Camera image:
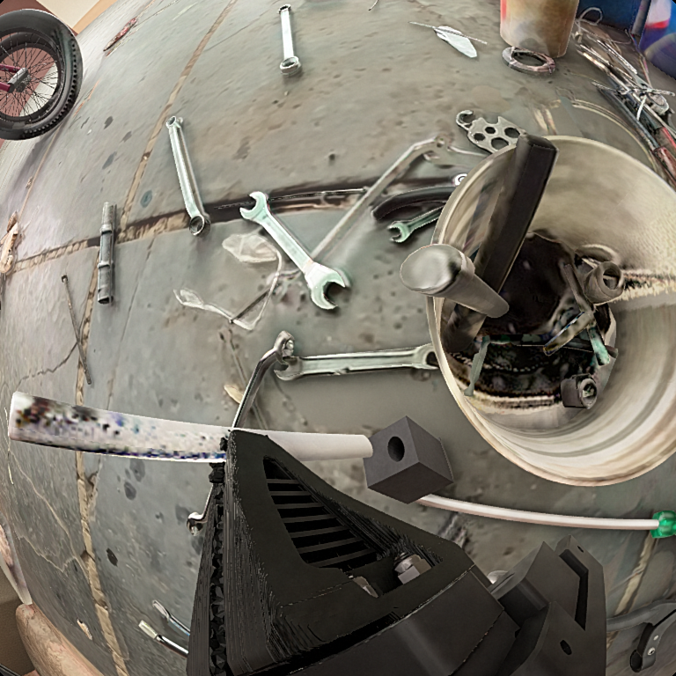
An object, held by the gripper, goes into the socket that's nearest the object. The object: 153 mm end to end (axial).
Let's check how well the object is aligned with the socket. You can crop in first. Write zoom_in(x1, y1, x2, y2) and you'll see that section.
zoom_in(270, 330, 430, 490)
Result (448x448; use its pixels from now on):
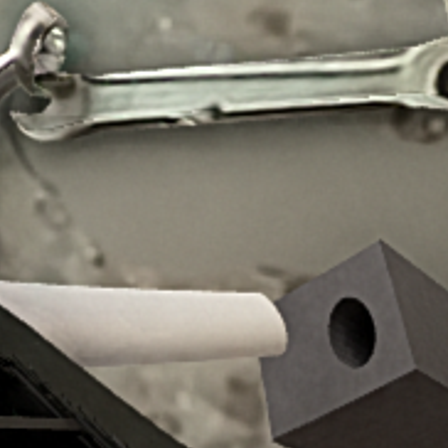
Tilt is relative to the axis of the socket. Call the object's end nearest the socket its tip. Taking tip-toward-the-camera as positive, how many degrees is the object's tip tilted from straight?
-17 degrees
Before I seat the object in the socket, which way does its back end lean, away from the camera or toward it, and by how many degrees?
Toward the camera, by 17 degrees.
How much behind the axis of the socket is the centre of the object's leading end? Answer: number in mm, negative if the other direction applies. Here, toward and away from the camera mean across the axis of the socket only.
1.0
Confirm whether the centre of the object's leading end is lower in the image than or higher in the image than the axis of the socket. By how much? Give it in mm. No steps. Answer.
lower, 6.9 mm
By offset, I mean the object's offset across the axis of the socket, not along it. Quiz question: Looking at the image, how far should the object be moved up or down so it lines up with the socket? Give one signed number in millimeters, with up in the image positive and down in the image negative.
+6.9 mm
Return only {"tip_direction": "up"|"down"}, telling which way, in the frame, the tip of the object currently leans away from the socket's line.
{"tip_direction": "up"}
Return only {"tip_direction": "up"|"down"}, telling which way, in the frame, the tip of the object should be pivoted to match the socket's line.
{"tip_direction": "down"}
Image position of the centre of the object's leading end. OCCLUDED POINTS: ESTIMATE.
(269, 323)
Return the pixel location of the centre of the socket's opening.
(351, 331)
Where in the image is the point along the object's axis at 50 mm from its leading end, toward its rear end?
(83, 326)
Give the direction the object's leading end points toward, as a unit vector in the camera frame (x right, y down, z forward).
[0.60, 0.25, 0.76]
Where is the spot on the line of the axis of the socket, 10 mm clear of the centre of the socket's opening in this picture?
(323, 314)
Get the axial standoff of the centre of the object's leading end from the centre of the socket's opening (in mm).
20.4 mm
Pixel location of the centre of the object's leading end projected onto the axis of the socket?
(292, 294)
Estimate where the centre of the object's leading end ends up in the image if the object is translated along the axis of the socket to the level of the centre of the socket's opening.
(330, 358)
